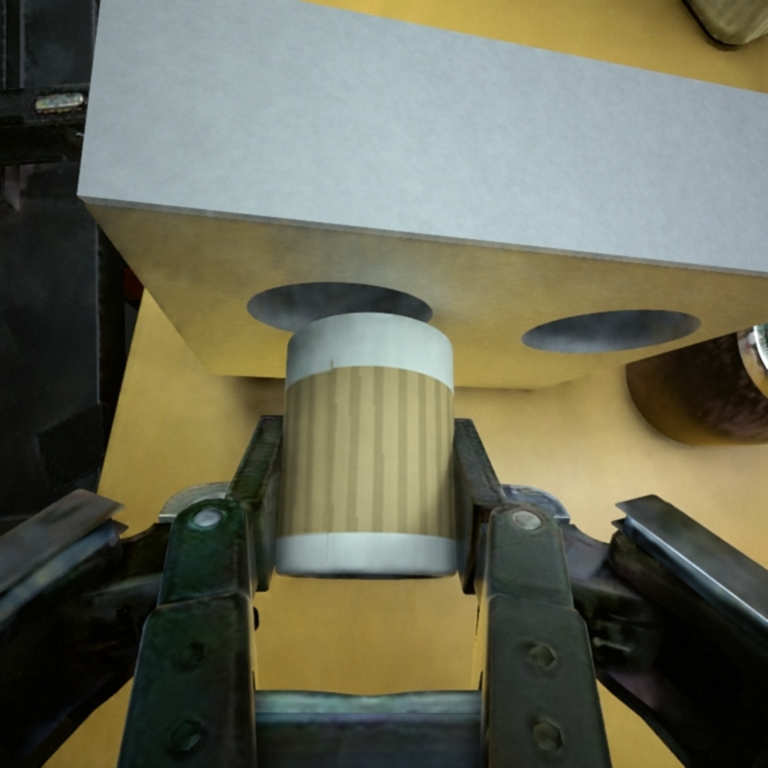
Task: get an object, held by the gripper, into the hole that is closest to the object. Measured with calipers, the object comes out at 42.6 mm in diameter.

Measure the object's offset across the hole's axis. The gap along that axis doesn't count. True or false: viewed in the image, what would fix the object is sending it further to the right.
False
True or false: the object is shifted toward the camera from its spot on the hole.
False
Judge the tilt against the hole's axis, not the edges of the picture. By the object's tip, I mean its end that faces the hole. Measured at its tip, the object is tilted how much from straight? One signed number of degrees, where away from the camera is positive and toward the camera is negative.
+14°
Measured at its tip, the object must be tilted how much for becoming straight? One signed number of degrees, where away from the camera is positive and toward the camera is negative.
-14°
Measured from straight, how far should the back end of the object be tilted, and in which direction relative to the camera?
14°, away from the camera
